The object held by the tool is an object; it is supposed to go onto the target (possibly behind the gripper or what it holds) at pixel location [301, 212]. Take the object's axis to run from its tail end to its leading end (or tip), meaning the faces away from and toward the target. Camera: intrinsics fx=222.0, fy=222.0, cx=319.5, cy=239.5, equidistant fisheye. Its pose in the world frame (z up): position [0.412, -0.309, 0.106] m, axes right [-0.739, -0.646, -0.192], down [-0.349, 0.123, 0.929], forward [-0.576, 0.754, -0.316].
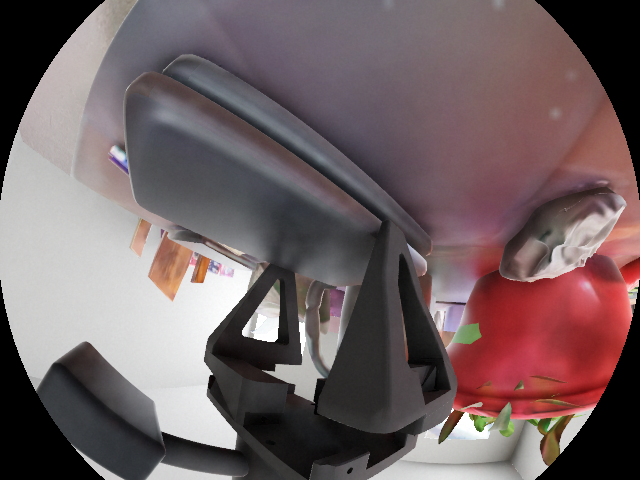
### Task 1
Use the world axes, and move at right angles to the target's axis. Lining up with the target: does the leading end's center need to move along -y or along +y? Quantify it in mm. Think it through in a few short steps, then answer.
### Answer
Move right ≈ 6.8 mm, along [-0.87, -0.48, 0.00]
Move farther from the camera ≈ -0.6 mm, along [-0.48, 0.87, 0.00]
y: 6.8 × -0.48 + -0.6 × 0.87 = -3.8 mm
Answer: -y, 3.8 mm
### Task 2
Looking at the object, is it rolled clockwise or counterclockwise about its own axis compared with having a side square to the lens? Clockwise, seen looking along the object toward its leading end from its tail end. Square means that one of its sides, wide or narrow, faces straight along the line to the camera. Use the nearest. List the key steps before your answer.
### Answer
Across its leading end, its midline runs from (134, 143) to (375, 270)
Square to the camera, that would run from (148, 193) to (421, 255)
So it's rolled about 30° clockwise
Answer: Clockwise
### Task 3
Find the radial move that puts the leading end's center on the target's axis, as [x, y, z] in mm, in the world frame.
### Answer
[-5.7, -3.8, 0.0]
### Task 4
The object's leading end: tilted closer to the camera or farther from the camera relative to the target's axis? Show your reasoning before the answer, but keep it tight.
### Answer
If it were straight, the object would be seen about 69° from end-on
It's seen about 63° from end-on
Its tail end leans 69 - 63 = 6° closer to the camera, so its leading end points farther from the camera
Answer: Farther
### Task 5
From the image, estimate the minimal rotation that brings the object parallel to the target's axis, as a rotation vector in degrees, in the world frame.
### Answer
[-7, -1, 0]
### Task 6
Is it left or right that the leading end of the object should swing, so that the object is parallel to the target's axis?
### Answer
Right
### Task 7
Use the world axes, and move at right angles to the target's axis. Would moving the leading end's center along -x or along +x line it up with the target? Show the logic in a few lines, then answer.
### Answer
Move right ≈ 6.8 mm, along [-0.87, -0.48, 0.00]
Move farther from the camera ≈ -0.6 mm, along [-0.48, 0.87, 0.00]
x: 6.8 × -0.87 + -0.6 × -0.48 = -5.6 mm
Answer: -x
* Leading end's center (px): (285, 223)
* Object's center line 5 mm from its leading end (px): (283, 231)
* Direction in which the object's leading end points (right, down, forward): [0.13, -0.90, 0.42]
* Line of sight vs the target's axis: 66 deg
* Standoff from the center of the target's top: 7.5 mm
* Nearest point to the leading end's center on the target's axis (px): (298, 226)
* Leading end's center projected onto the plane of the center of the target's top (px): (289, 209)
